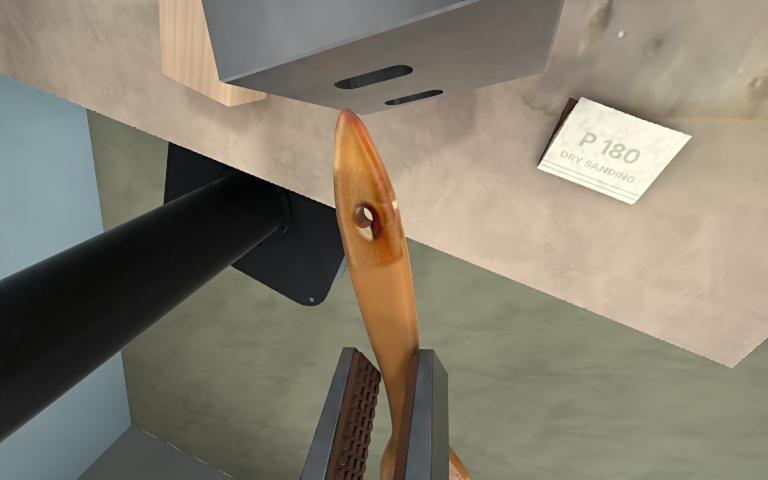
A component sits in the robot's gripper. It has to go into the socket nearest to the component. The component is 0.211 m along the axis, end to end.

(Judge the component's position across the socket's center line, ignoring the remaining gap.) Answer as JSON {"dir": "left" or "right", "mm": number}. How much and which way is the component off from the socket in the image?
{"dir": "left", "mm": 9.6}
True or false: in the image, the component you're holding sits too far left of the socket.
True
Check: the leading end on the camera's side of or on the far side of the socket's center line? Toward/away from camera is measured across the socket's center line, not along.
Camera's side
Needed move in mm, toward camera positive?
-3.0 mm
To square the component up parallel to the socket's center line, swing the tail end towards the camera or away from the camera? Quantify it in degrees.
5° towards
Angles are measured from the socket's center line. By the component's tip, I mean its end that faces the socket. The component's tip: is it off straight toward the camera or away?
Toward, by 5°.
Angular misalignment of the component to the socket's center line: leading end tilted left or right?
Left
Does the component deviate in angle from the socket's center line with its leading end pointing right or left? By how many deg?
2° left
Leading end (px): [345, 108]
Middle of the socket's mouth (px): [373, 78]
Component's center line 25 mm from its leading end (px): [363, 192]
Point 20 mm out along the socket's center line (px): [384, 146]
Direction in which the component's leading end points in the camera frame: [-0.19, -0.95, -0.24]
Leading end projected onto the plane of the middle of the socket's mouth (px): [340, 80]
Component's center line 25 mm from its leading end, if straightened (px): [360, 193]
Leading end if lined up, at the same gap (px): [377, 105]
